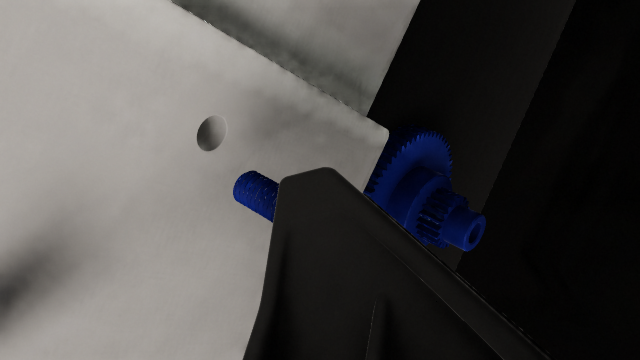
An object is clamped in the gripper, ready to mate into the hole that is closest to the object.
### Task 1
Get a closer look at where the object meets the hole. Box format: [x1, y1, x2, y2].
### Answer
[110, 90, 280, 260]
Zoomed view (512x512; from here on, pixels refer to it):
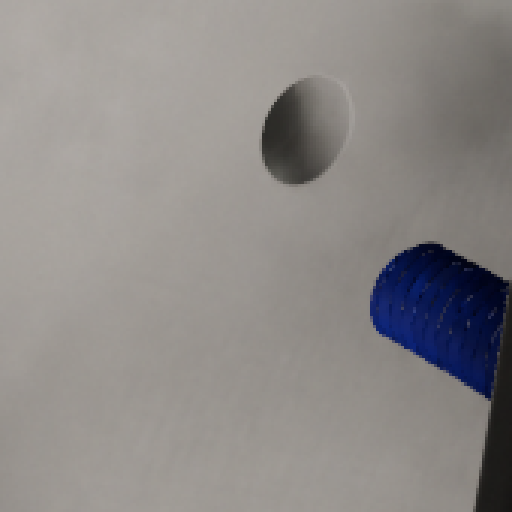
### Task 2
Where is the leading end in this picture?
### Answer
(410, 289)
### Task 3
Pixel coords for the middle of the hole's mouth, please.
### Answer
(308, 130)
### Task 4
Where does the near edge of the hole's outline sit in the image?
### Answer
(272, 110)
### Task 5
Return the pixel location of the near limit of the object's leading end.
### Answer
(377, 272)
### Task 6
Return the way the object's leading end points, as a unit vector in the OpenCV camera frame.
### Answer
[-0.72, -0.37, 0.58]
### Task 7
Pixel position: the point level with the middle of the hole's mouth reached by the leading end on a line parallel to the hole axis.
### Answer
(266, 207)
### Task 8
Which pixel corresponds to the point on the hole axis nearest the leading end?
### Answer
(455, 206)
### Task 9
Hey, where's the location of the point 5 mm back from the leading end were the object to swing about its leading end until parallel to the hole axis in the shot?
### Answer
(454, 314)
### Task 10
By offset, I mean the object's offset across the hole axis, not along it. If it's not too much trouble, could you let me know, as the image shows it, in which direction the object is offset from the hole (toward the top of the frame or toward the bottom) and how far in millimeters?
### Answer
Toward the bottom of the frame, 7.1 mm
